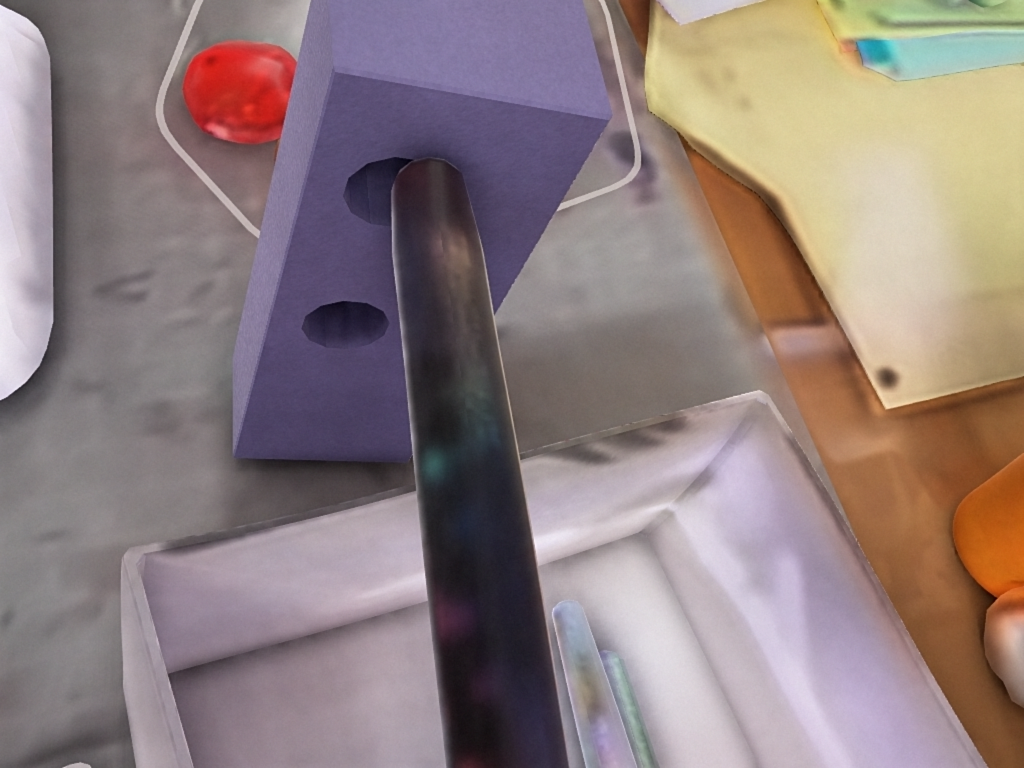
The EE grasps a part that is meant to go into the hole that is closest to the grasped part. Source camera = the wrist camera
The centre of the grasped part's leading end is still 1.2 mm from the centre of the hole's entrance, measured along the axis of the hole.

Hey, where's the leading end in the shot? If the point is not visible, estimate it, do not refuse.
(427, 173)
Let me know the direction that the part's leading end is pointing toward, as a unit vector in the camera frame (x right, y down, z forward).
[-0.15, -0.86, 0.49]
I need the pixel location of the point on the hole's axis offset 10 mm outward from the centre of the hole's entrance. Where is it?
(401, 252)
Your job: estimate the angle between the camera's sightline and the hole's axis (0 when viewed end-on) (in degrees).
49.0 deg
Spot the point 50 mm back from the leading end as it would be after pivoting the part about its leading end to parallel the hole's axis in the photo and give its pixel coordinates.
(472, 528)
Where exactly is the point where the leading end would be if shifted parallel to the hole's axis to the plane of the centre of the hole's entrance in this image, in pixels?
(426, 166)
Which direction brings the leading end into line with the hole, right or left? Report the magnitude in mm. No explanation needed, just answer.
left, 4 mm
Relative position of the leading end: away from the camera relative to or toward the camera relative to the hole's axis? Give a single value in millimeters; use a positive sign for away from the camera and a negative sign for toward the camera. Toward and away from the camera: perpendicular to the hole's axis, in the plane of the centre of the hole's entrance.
-5
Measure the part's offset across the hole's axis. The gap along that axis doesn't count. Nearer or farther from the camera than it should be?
nearer
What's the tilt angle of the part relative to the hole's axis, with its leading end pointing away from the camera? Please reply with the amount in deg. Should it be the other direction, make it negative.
0.3
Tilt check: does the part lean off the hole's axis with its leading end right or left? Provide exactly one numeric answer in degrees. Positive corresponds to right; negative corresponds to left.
-0.3
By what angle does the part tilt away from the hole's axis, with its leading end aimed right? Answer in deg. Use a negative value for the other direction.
-0.3
